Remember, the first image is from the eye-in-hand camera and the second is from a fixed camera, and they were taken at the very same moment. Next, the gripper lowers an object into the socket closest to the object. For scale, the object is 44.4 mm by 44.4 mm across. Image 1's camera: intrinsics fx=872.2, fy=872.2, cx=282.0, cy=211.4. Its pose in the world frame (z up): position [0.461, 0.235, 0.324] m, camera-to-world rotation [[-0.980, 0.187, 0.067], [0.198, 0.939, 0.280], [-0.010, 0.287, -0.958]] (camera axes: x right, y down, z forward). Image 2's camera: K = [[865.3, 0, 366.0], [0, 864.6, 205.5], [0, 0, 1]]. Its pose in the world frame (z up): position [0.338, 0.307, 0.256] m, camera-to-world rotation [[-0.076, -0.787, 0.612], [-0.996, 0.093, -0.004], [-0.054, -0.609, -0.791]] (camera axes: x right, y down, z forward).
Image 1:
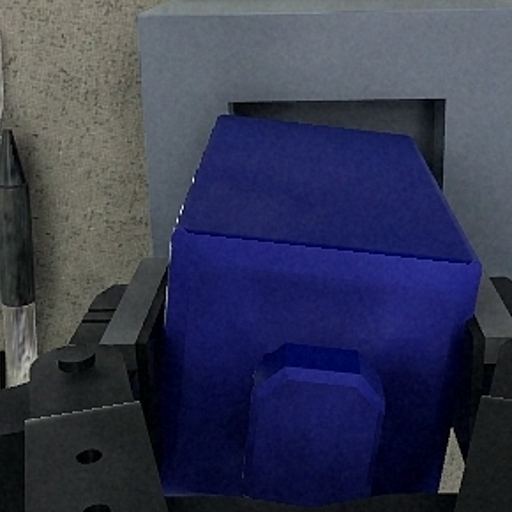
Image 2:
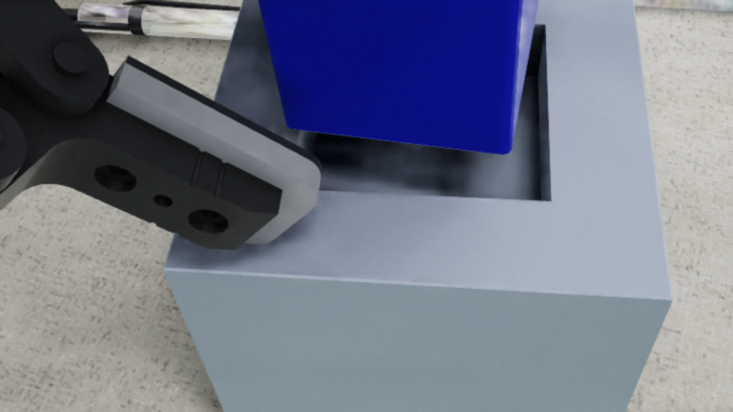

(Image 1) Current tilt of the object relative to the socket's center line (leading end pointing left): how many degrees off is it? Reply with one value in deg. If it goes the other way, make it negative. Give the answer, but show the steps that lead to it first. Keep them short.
Leading end at (304, 216)
50 mm back along its center line: (307, 307)
If it were straight, that would be at (307, 299)
The difference has a component of 1.6 px left
At about 5.63 px/mm, that's 1.6 / 5.63 = 0.3 mm
Its back end leans asin(0.3 / 50) = 0° that way
Answer: 0
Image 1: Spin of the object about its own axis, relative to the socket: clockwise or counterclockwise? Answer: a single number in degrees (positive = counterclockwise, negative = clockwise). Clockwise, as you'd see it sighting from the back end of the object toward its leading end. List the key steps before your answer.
Across its leading end, its midline runs from (208, 206) to (398, 227)
Matched to the socket, that would run from (208, 218) to (399, 215)
So it's rolled about 8° clockwise
Answer: -8
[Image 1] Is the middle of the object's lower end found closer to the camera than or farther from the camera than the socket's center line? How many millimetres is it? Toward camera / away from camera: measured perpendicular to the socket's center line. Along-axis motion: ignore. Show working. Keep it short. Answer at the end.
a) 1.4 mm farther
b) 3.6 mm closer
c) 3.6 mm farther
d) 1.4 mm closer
Image 1: leading end at (304, 216), socket at (337, 204)
Image 2: leading end at (417, 65), socket at (425, 101)
Let g be the gap along the axis, d the offset away from image 1's camera, and s the offset to the right in image 1
s ≈ -8.0 mm
In image 1 it looks 1.5 mm out along the axis: 0.28 g + 0.96 d + 0.07 s = 1.5
In image 2 it looks 7.4 mm out along the axis: 0.7 g - 0.03 d - 0.71 s = 7.4
Solving: g = 2.5 mm, d = 1.4 mm
Answer: a
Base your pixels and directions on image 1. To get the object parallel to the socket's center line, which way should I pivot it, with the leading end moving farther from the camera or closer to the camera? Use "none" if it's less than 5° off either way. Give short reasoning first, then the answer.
Leading end at (304, 216)
50 mm back along its center line: (307, 307)
If it were straight, that would be at (307, 299)
The difference has a component of 7.7 px farther from the camera
At about 5.23 px/mm, that's 7.7 / 5.23 = 1.5 mm
Its back end leans asin(1.5 / 50) = 2° that way, so its leading end points closer to the camera
Answer: none
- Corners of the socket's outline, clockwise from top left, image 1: (227, 101), (446, 96), (439, 301), (235, 304)
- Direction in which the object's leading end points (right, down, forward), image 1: [0.01, -0.32, 0.95]
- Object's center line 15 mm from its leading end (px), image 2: (414, 8)
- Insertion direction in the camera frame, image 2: [0.05, 0.61, 0.79]
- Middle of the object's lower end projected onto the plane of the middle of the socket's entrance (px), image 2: (417, 74)
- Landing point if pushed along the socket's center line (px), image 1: (303, 213)
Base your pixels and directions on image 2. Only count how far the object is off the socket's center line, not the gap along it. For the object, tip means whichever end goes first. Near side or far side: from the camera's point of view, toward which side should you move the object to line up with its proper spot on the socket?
Near side
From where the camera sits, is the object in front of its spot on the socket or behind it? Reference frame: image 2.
behind
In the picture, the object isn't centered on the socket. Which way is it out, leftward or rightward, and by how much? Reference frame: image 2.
Leftward, 1.6 mm
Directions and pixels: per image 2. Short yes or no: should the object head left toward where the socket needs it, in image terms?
No
